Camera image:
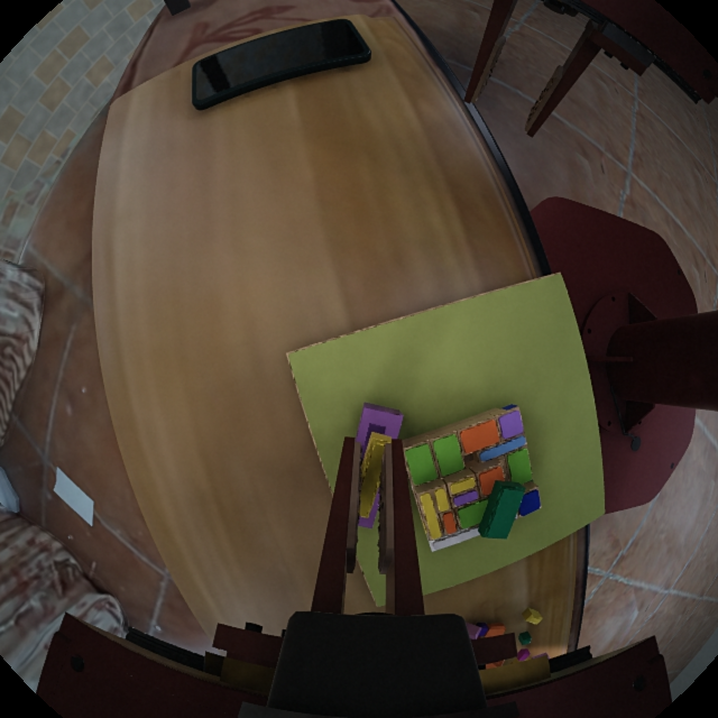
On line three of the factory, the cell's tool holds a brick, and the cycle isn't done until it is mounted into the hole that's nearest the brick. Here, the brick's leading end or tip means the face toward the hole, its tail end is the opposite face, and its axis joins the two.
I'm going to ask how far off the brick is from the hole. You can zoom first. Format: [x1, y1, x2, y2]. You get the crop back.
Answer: [270, 350, 450, 530]
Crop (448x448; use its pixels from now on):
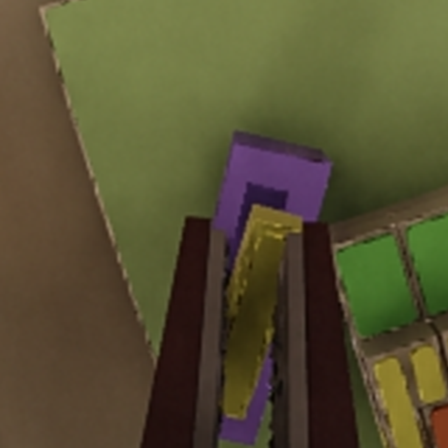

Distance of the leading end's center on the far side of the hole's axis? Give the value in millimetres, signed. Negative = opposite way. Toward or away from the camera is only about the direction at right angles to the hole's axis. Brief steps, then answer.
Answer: Leading end at (248, 302), hole at (249, 260)
Gap along the axis ≈ 42.9 mm
Pushed straight in, it lands at (245, 236)
Its miss has a component of 24.0 px closer to the camera
Scale that way ≈ 4.52 px/mm
Offset = 24.0 / 4.52 = 5.3 mm
Answer: -5.3

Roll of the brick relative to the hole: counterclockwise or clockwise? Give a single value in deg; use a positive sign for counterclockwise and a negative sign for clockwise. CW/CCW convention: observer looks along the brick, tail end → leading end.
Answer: -3

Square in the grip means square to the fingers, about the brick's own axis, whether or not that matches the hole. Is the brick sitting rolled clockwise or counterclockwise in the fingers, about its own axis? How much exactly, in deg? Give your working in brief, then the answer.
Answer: Across its leading end, its midline runs from (224, 296) to (272, 309)
Square in the fingers, that would run from (223, 301) to (273, 303)
So it's rolled about 13° clockwise
Answer: Clockwise, 13°
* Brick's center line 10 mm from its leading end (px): (249, 325)
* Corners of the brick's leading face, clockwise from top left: (253, 203), (301, 216), (243, 393), (197, 381)
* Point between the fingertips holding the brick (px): (251, 278)
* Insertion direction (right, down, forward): [0.02, 0.02, 1.00]
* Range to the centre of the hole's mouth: 17.1 cm
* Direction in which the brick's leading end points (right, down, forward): [0.02, 0.00, 1.00]
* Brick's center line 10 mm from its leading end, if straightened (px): (249, 324)
